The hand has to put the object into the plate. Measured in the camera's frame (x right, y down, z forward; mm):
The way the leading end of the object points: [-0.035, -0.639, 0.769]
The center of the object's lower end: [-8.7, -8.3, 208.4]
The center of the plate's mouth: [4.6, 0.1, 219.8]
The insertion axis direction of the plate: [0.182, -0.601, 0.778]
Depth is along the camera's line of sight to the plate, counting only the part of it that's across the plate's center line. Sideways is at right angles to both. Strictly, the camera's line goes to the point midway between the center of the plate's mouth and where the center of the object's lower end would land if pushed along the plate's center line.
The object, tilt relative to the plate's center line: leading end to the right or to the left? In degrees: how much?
Left, 12.6 degrees
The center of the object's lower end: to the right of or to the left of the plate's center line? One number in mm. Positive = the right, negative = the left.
-15.3
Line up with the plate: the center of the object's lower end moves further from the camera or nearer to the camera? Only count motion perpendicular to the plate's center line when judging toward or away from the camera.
Further
